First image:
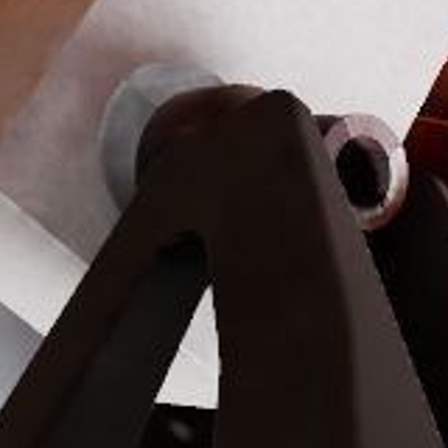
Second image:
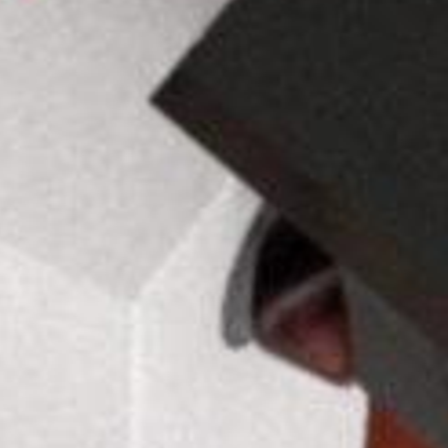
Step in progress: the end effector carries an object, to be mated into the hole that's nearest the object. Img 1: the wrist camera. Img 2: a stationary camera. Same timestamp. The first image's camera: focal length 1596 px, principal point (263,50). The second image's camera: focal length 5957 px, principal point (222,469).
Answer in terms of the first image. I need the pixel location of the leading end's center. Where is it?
(197,172)
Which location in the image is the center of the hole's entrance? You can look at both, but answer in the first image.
(182,156)
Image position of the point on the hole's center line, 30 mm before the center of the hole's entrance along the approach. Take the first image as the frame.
(390,134)
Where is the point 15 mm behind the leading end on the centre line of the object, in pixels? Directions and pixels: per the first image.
(296,175)
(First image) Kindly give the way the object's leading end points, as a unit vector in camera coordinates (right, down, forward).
[-0.62, 0.04, 0.79]
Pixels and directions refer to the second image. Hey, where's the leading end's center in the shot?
(295,249)
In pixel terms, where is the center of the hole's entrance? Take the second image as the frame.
(283,237)
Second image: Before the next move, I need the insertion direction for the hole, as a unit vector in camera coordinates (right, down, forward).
[-0.86, -0.41, 0.29]
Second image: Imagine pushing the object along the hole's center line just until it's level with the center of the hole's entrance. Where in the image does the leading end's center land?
(275,240)
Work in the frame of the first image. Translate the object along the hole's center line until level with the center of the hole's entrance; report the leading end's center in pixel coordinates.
(186,173)
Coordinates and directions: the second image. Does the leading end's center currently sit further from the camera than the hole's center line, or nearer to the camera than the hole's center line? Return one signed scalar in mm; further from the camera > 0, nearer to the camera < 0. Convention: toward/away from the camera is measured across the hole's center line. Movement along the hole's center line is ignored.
-2
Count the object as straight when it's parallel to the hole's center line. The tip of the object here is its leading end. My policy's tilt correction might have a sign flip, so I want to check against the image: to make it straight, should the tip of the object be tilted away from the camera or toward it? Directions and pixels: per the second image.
The tip should be tilted toward the camera.
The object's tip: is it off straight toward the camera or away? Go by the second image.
Away, by 4°.
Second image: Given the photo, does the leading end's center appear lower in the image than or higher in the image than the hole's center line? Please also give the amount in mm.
0 mm
